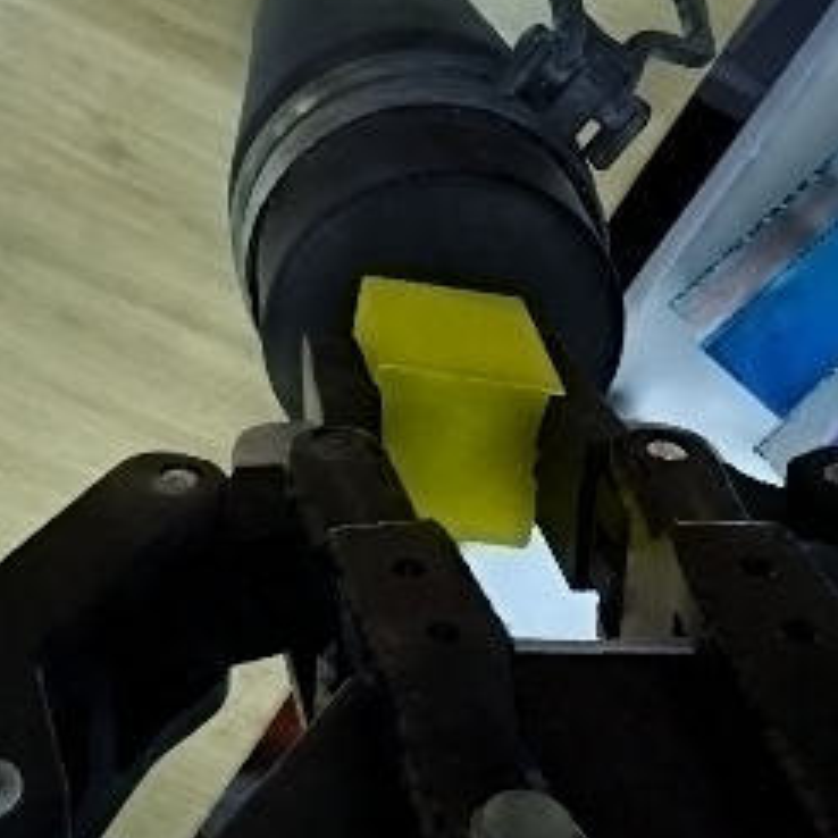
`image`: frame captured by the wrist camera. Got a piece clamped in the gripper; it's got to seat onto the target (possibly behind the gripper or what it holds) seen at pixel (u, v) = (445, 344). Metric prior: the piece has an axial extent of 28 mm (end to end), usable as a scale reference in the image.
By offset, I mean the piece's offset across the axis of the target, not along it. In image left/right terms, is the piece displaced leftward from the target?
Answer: Yes

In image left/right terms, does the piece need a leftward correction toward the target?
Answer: No

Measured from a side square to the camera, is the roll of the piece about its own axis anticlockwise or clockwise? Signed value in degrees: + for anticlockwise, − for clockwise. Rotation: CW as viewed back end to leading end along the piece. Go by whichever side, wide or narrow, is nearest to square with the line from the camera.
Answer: -22

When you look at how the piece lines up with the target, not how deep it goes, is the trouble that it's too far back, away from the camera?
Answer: No

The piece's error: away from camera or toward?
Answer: Toward the camera.

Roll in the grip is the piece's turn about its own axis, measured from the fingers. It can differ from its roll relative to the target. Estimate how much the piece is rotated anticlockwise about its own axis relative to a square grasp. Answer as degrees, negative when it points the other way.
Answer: -6
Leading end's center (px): [428, 356]
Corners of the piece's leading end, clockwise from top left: [362, 273], [524, 292], [491, 436], [337, 418]
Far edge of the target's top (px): [483, 488]
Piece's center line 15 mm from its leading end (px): [440, 407]
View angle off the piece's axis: 31 degrees
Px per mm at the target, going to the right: 5.8
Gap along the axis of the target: 10 mm
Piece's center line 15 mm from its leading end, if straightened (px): [441, 407]
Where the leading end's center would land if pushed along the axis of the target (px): [421, 328]
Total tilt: 0 degrees
